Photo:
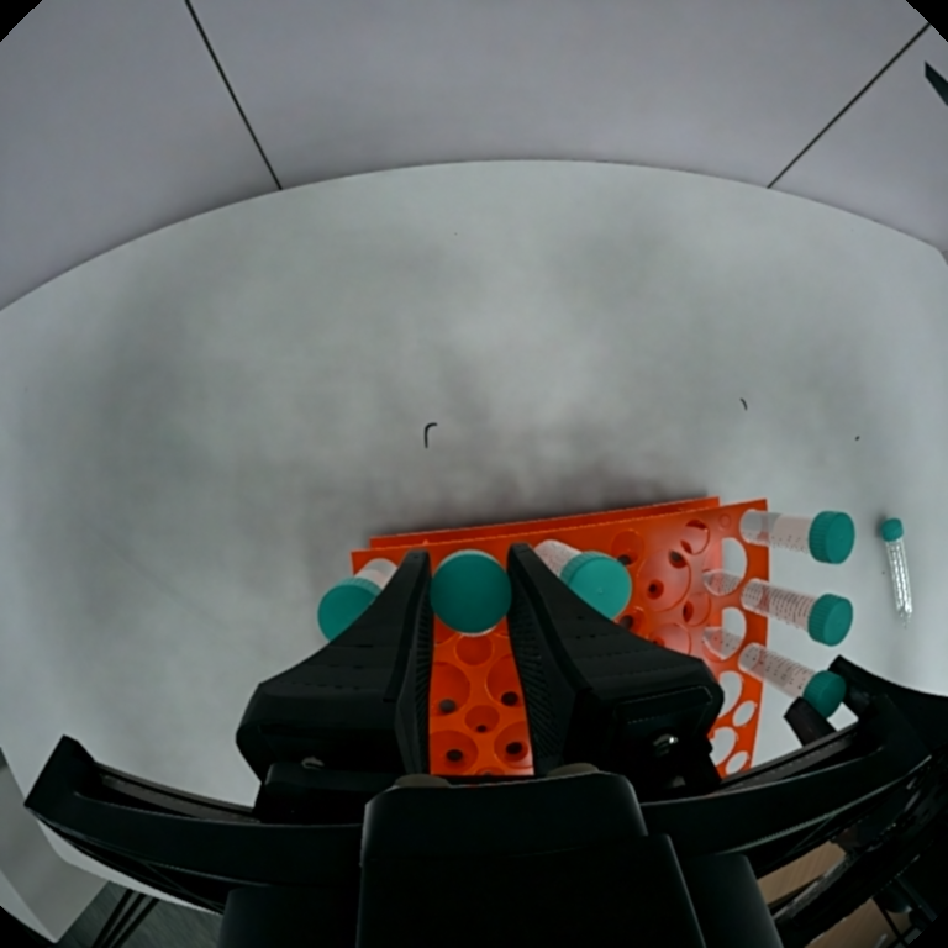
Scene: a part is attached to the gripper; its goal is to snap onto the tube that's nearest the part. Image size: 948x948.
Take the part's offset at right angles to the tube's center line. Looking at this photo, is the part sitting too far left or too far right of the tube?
It's sitting too far left.
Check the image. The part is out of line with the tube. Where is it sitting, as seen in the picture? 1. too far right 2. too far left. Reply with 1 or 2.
2
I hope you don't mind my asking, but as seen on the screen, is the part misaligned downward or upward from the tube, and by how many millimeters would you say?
Upward, 7.4 mm
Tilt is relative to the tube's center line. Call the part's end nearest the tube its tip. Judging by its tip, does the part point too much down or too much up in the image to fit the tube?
down
